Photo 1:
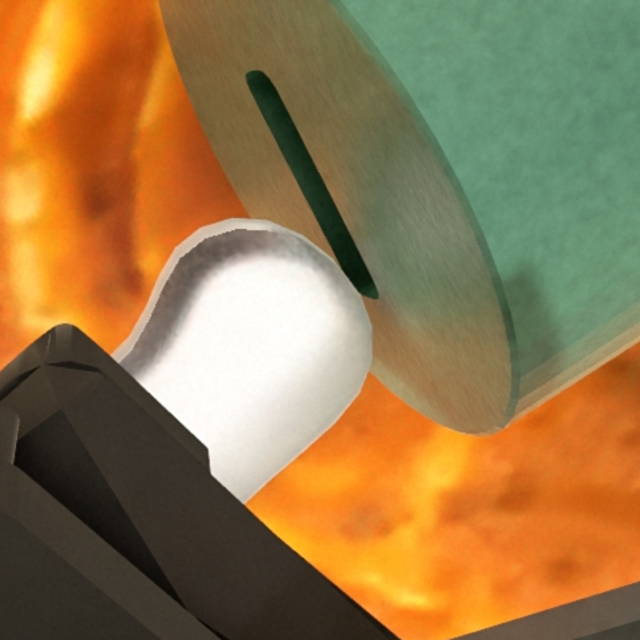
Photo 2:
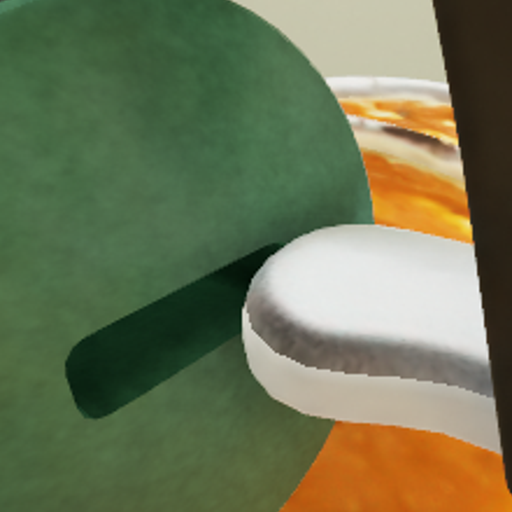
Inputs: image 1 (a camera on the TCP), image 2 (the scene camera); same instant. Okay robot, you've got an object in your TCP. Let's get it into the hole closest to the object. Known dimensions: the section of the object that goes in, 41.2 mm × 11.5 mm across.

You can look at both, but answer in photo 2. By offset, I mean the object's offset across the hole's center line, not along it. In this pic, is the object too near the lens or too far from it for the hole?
Too far
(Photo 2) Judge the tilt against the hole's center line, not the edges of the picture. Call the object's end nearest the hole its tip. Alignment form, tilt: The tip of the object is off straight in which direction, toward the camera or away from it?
The tip is off straight by 15.9° toward the camera.
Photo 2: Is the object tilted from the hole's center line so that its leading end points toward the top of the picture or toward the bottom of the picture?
Up
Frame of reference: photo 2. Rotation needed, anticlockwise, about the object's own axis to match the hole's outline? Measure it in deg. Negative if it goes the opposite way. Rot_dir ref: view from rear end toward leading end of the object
-0.9
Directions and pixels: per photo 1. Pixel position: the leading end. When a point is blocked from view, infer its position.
(341, 269)
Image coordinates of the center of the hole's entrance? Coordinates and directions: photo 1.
(313, 188)
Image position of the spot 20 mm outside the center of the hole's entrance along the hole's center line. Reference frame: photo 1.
(209, 256)
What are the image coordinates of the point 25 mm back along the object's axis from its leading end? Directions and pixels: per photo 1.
(222, 366)
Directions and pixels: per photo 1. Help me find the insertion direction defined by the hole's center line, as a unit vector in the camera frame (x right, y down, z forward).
[0.84, -0.54, -0.01]
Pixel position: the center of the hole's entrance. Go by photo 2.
(202, 317)
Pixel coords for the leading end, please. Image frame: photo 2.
(272, 273)
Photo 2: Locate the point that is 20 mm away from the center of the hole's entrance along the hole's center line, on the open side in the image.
(296, 355)
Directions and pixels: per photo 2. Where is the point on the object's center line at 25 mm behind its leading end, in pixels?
(415, 322)
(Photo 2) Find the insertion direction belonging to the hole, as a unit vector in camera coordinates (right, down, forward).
[-0.73, -0.13, 0.67]
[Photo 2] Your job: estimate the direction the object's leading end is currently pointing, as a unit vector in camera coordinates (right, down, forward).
[-0.86, -0.25, 0.45]
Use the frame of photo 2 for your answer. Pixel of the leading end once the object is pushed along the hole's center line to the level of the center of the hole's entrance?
(261, 270)
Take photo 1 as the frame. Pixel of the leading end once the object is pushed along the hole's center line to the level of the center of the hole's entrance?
(355, 260)
